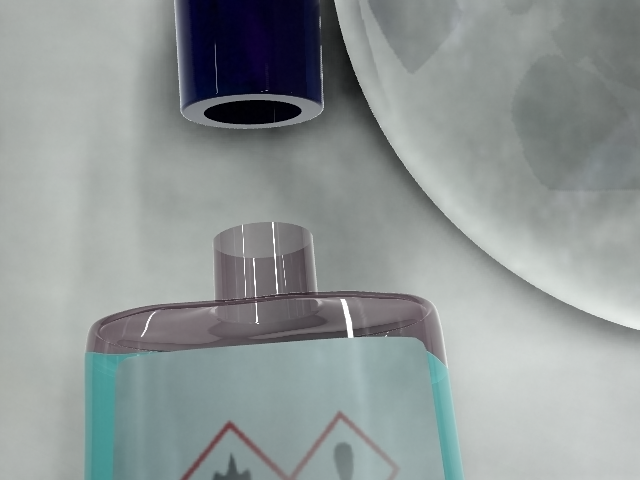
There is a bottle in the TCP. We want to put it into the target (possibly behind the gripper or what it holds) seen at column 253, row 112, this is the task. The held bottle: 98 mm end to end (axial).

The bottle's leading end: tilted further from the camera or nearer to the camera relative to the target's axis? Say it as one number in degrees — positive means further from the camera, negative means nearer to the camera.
17
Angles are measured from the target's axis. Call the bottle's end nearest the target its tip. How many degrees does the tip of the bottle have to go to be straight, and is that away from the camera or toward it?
17°, toward the camera
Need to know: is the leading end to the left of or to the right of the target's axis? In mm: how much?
Right, 0.2 mm
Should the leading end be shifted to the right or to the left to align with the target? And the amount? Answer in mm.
Left, 0.2 mm
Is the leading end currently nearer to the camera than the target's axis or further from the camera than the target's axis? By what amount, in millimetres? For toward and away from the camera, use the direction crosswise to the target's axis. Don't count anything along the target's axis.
Nearer, 2.6 mm
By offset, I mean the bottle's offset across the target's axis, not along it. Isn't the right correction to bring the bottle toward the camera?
No
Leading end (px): [262, 241]
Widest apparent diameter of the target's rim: 97 px
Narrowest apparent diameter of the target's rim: 26 px
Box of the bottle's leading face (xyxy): [212, 222, 312, 257]
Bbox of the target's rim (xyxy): [204, 98, 301, 124]
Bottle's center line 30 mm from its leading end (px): [276, 450]
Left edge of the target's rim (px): [203, 114]
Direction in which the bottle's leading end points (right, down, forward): [-0.09, -0.93, 0.35]
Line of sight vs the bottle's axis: 69°
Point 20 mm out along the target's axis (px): [261, 239]
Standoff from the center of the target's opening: 20.4 mm
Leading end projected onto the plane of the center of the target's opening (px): [254, 107]
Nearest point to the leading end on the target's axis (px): [261, 242]
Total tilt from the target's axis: 17°
